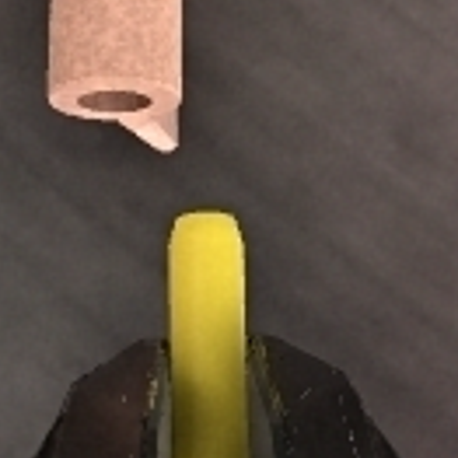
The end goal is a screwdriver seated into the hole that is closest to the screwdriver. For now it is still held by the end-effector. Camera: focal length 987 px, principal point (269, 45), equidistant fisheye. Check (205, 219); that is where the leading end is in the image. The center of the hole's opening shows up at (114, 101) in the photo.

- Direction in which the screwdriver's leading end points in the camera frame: [-0.03, -0.91, 0.41]
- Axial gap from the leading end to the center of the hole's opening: 15.5 mm
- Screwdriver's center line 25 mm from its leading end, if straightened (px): (212, 436)
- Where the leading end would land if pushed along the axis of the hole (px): (202, 91)

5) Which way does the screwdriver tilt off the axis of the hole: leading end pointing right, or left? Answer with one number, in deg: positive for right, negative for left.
+1

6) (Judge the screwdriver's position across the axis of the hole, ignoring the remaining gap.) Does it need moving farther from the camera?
Yes.

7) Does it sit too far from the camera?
No.
